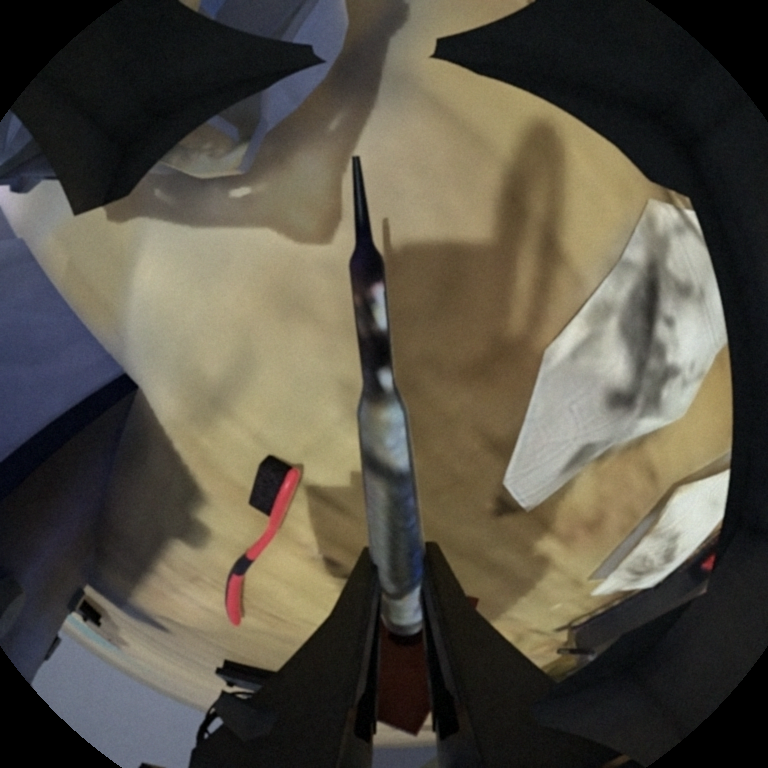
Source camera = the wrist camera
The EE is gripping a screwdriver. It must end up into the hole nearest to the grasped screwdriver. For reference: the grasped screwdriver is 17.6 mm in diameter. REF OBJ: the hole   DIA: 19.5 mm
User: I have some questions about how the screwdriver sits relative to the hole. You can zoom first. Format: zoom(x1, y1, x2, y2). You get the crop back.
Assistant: zoom(310, 480, 500, 670)
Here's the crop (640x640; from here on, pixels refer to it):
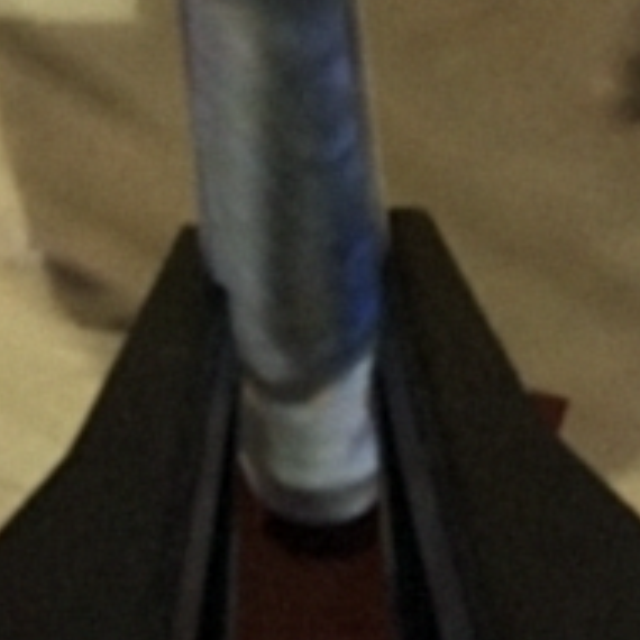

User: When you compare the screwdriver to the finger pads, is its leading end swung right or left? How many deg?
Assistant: right, 3 degrees

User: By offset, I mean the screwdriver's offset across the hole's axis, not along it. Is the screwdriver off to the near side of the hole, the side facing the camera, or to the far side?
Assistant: near

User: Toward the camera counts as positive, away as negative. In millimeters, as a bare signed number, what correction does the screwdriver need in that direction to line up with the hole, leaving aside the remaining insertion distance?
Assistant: -4

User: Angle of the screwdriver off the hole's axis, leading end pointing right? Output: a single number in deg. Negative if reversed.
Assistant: 0

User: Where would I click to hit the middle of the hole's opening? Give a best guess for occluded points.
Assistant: (327, 497)

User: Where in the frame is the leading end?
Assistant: (319, 462)

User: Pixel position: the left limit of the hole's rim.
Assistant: (254, 504)

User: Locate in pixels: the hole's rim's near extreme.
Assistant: (334, 560)

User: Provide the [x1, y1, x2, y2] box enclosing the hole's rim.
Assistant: [255, 438, 400, 559]

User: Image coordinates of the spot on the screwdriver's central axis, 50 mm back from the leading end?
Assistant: (292, 223)

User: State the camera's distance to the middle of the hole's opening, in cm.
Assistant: 16.0 cm

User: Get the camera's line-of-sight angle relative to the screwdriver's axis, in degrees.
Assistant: 25 degrees

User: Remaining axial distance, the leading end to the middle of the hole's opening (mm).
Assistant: 22 mm

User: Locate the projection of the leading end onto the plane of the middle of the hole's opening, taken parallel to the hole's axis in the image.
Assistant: (327, 526)

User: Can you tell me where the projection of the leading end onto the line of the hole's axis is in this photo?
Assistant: (320, 431)

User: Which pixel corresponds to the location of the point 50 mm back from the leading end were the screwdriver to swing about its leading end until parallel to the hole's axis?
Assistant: (291, 222)

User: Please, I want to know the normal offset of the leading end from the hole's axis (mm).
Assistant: 4 mm
